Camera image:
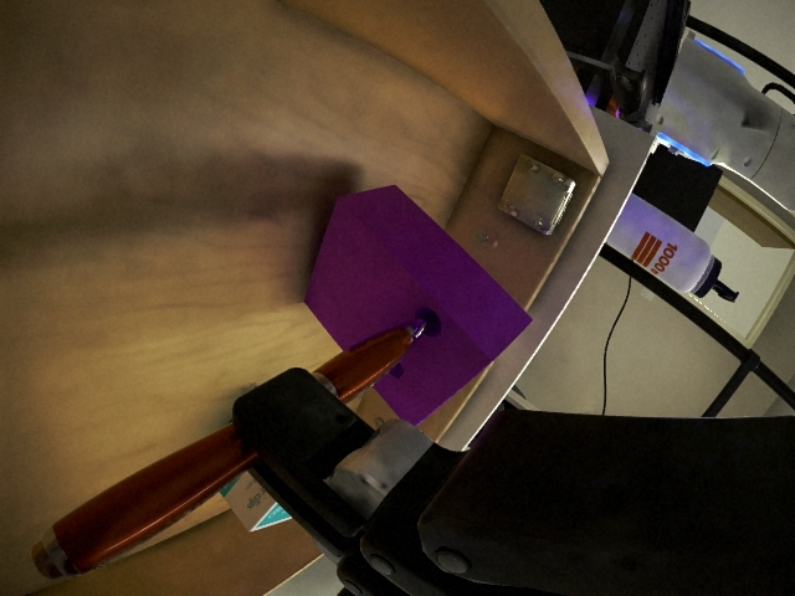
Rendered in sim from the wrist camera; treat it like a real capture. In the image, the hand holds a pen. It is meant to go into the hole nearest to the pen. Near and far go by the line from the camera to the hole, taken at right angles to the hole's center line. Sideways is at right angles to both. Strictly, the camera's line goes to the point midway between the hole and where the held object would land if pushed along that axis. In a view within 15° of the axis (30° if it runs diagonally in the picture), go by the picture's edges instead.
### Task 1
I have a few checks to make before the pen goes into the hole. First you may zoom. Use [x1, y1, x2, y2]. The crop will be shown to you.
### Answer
[300, 270, 450, 420]
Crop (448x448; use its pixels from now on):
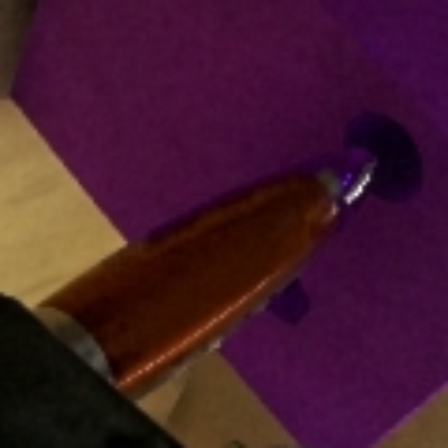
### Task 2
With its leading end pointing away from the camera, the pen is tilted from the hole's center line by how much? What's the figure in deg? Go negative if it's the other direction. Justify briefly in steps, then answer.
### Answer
If it were straight, the pen would be seen about 47° from end-on
It's seen about 37° from end-on
Its tail end leans 47 - 37 = 10° towards the camera, so its leading end points away from the camera
Answer: 10
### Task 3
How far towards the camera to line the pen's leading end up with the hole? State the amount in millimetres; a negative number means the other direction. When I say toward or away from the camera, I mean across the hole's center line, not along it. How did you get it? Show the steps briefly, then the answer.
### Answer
Leading end at [368, 163], hole at [382, 157]
Gap along the axis ≈ 2.1 mm
Pushed straight in, it lands at [378, 156]
Its miss has a component of 3.1 px away from the camera
Scale that way ≈ 5.51 px/mm
Offset = 3.1 / 5.51 = 0.6 mm
Answer: 0.6
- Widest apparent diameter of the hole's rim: 99 px
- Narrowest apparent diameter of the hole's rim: 68 px
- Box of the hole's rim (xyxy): [344, 112, 422, 202]
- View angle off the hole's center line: 47°
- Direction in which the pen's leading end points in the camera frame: [0.55, -0.28, 0.78]
